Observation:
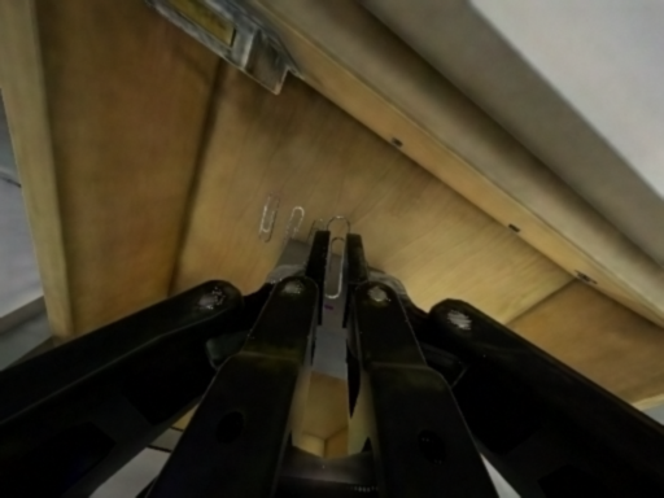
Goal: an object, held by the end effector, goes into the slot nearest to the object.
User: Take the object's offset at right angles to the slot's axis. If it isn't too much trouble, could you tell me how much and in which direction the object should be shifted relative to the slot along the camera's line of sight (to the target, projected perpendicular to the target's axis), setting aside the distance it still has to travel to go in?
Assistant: 7.2 mm away from the camera

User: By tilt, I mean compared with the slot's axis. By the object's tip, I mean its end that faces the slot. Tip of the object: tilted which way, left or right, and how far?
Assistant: 16.9° to the right
